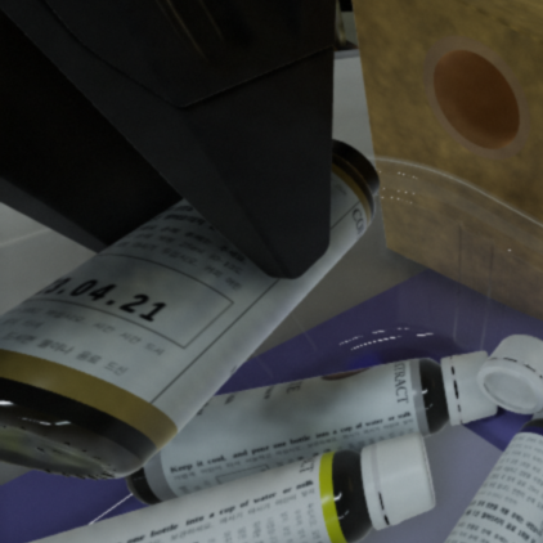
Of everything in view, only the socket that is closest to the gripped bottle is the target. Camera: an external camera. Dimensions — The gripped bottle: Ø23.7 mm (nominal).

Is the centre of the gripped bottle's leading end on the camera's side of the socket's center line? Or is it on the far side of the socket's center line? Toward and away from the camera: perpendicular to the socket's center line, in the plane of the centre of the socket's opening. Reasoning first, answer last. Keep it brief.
Leading end at (344, 170), socket at (476, 102)
Gap along the axis ≈ 35.5 mm
Pushed straight in, it lands at (440, 118)
Its miss has a component of 38.9 px away from the camera
Scale that way ≈ 2.53 px/mm
Offset = 38.9 / 2.53 = 15.4 mm
Answer: far side
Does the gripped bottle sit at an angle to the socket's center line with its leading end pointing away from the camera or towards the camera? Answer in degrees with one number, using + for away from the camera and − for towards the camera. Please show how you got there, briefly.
If it were straight, the gripped bottle would be seen about 57° from end-on
It's seen about 48° from end-on
Its back end leans 57 - 48 = 9° towards the camera, so its leading end points away from the camera
Answer: 9
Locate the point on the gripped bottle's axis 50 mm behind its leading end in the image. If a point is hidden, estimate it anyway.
(156, 328)
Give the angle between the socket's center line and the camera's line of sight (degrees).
42 degrees
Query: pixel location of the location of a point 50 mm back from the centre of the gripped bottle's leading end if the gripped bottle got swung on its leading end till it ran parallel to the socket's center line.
(87, 307)
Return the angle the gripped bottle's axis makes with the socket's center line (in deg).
12 degrees
